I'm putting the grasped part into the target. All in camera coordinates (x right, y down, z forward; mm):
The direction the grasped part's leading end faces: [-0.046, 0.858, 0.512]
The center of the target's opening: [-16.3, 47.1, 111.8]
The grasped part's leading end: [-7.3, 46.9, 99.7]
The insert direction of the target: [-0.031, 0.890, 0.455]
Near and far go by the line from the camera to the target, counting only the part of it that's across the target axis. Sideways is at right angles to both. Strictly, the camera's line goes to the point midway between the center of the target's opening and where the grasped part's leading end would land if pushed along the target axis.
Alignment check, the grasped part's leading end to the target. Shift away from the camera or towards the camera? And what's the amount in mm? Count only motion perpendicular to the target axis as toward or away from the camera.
away, 12 mm
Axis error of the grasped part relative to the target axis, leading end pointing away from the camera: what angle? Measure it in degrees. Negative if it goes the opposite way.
4
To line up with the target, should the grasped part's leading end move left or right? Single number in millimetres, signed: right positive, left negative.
-7
